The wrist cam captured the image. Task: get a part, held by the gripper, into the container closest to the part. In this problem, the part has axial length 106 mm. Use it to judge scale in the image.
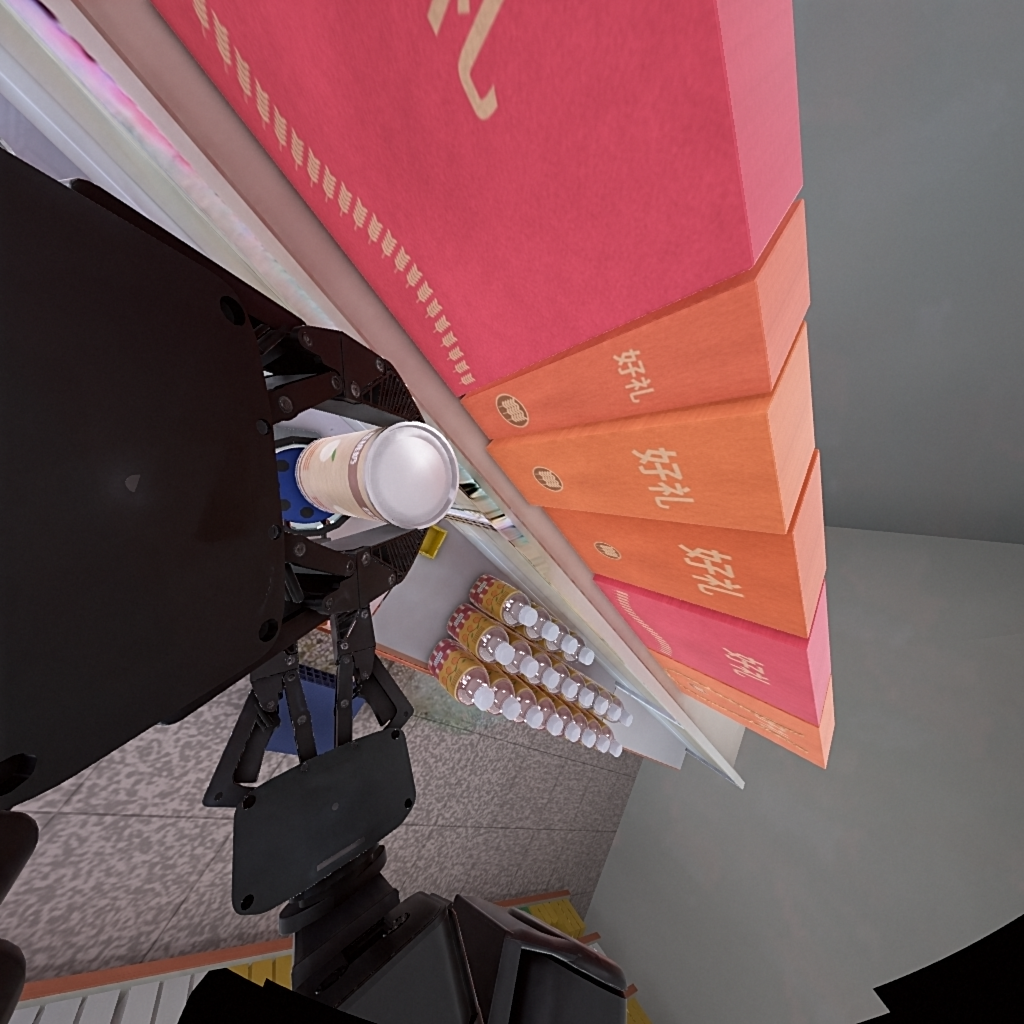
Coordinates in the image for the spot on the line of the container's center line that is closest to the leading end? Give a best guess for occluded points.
(306, 488)

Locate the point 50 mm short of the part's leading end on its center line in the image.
(371, 475)

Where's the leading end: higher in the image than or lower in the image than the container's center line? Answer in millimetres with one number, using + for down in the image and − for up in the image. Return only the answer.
-9

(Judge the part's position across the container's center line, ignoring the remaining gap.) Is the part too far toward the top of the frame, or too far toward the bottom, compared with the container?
Too far toward the top

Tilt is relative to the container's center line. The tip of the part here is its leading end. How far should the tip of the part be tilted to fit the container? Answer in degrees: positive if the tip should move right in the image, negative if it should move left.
+14°

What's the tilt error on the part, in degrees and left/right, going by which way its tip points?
14° left

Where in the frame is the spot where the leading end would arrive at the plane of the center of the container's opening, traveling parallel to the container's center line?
(339, 475)

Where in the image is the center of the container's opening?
(306, 487)

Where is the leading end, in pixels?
(340, 475)

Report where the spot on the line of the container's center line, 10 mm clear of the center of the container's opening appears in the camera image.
(307, 488)
